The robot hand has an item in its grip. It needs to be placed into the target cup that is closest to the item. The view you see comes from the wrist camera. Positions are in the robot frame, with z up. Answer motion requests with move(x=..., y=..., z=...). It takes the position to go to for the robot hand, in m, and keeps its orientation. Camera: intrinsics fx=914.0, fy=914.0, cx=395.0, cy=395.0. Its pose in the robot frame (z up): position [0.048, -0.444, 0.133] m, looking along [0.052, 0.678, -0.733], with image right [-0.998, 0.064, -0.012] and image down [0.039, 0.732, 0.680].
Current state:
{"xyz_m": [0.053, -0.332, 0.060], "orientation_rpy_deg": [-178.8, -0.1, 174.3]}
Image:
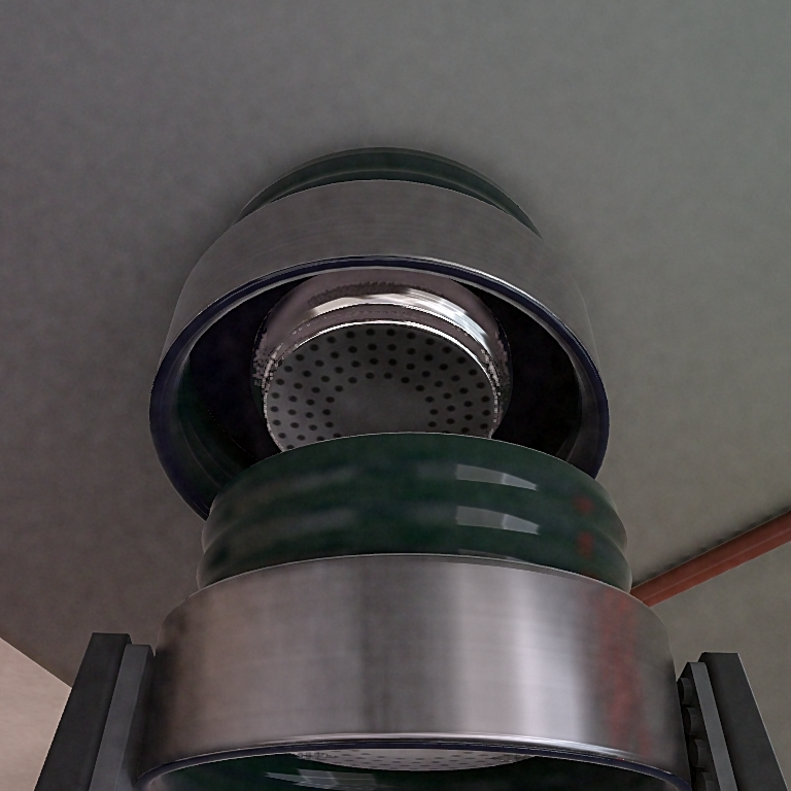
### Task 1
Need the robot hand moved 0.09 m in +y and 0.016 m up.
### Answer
move(x=0.053, y=-0.242, z=0.076)
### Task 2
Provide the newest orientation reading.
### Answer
[-178.8, -0.1, 174.3]
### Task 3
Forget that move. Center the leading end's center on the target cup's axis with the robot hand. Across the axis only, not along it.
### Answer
move(x=0.058, y=-0.340, z=0.060)
